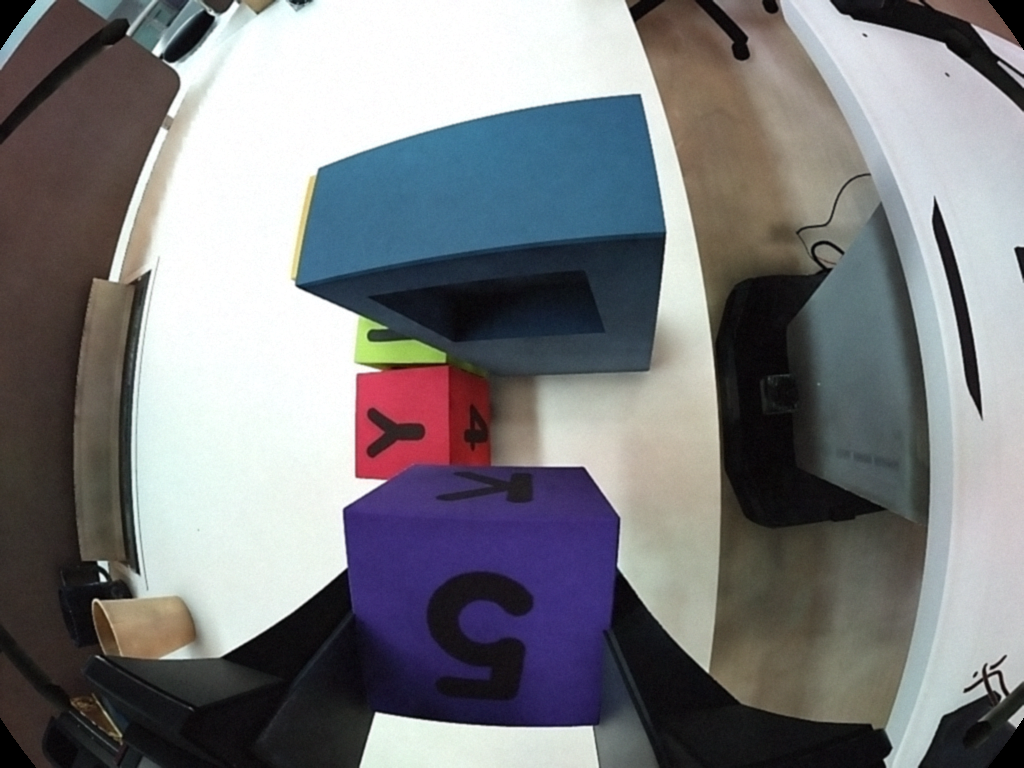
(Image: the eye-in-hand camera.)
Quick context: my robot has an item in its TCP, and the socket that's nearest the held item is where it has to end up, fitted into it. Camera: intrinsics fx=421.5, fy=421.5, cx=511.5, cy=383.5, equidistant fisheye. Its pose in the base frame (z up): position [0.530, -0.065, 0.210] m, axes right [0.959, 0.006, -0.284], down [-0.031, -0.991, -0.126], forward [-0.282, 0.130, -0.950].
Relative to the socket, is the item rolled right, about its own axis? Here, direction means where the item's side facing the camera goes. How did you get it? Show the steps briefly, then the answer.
Across its leading end, its midline runs from (385, 480) to (598, 485)
Matched to the socket, that would run from (396, 475) to (599, 491)
So it's rolled about 15° right
So: yes
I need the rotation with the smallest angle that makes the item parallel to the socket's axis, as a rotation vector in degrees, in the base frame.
[-6, 0, 2]
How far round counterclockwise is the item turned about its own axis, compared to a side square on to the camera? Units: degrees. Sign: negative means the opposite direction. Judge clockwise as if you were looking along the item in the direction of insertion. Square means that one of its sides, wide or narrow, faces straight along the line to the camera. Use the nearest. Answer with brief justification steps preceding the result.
Across its leading end, its midline runs from (385, 480) to (598, 485)
Square to the camera, that would run from (382, 482) to (596, 483)
So it's rolled about 5° counterclockwise
So: 5
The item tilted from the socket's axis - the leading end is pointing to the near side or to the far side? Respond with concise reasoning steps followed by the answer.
If it were straight, the item would be seen about 96° from end-on
It's seen about 103° from end-on
Its back end leans 103 - 96 = 7° to the far side, so its leading end points to the near side
So: near side
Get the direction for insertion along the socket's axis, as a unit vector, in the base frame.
[0.00, 1.00, 0.00]
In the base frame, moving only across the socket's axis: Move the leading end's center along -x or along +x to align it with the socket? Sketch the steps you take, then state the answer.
Move right ≈ 2.6 mm, along [0.95, 0.00, -0.32]
Move to the far side ≈ 11.2 mm, along [-0.32, 0.00, -0.95]
x: 2.6 × 0.95 + 11.2 × -0.32 = -1.1 mm
So: -x
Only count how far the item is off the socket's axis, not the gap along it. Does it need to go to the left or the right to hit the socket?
right
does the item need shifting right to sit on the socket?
yes
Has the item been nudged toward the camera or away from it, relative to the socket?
Toward it
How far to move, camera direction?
11.2 mm away from the camera.
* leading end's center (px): (489, 485)
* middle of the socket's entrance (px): (501, 315)
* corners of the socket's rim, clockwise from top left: (366, 296), (584, 269), (605, 332), (454, 342)
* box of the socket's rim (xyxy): [366, 269, 605, 342]
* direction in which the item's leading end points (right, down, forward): [0.00, -1.00, 0.01]
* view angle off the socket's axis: 73 degrees
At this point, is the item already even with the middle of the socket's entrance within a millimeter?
no
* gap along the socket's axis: 43.2 mm
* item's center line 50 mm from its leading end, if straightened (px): (490, 675)
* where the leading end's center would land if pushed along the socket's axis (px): (491, 301)
